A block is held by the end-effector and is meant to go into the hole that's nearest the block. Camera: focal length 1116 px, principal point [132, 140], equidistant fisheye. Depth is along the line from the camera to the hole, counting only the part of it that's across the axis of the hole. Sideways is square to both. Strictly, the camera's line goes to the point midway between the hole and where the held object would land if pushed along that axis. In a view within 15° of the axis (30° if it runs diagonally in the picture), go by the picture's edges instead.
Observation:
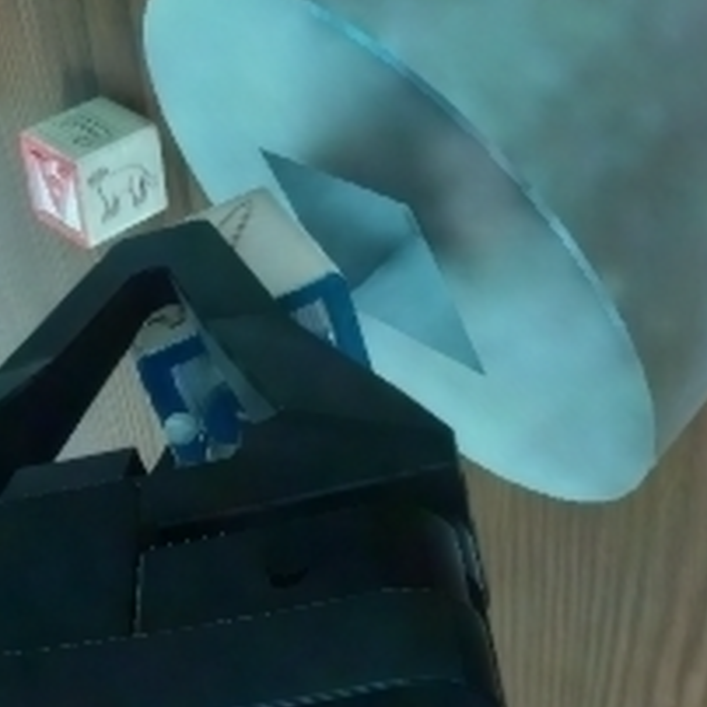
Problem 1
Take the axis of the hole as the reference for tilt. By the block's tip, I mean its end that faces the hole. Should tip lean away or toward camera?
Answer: away

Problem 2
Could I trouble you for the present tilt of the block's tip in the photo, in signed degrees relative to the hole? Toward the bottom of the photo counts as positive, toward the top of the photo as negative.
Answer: +18°

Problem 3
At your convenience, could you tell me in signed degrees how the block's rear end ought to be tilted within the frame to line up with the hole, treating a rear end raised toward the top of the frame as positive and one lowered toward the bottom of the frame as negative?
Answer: -18°

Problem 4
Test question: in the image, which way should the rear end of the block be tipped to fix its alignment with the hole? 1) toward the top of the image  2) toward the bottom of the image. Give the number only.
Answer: 2
